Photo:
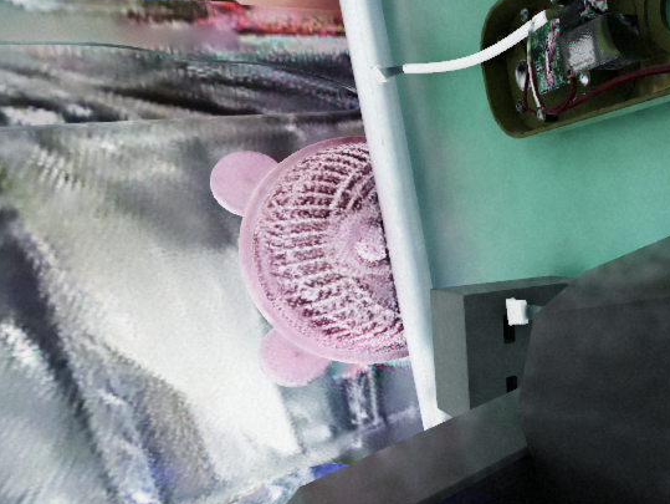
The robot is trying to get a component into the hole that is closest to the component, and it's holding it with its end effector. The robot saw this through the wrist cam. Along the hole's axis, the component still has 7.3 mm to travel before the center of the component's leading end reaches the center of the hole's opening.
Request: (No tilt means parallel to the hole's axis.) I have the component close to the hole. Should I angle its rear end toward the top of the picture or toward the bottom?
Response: Bottom
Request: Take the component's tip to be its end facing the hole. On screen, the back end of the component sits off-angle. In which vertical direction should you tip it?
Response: Down
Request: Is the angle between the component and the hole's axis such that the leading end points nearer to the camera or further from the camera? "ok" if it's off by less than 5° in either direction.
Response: ok
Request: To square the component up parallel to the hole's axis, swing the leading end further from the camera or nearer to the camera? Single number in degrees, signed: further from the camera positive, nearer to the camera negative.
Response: -3
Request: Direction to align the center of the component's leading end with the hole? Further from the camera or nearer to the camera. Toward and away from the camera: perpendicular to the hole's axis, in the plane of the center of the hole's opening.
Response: Further
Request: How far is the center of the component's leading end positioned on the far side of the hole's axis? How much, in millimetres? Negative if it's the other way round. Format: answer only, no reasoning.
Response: -7
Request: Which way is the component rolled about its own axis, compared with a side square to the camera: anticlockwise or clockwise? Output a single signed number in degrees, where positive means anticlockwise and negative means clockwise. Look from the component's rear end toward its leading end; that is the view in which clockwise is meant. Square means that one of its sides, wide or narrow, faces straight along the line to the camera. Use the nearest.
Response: +2
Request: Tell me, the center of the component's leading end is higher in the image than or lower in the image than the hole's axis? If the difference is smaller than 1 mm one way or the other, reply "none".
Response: Higher
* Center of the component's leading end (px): (509, 311)
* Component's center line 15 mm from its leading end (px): (525, 309)
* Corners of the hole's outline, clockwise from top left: (502, 314), (514, 312), (515, 342), (504, 344)
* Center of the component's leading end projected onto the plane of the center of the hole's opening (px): (502, 310)
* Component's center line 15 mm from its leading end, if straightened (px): (525, 315)
